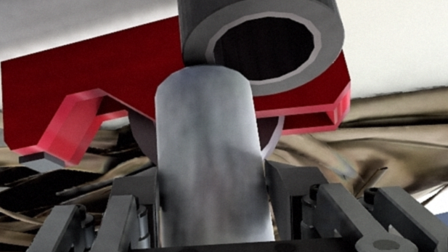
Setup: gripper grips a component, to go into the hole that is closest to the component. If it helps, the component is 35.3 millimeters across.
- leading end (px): (202, 88)
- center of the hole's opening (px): (263, 50)
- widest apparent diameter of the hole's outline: 103 px
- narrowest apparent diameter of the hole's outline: 62 px
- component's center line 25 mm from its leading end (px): (208, 148)
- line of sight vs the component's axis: 57°
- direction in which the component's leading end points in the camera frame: [-0.08, -0.78, 0.62]
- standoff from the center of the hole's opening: 2.3 mm
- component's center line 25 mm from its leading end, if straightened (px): (209, 147)
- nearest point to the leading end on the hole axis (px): (264, 55)
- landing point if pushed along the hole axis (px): (202, 83)
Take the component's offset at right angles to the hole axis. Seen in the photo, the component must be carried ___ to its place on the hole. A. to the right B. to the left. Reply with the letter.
A
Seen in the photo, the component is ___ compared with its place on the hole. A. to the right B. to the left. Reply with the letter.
B
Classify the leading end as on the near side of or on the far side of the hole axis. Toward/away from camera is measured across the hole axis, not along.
far side
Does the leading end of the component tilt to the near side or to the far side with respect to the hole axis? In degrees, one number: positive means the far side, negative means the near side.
-1
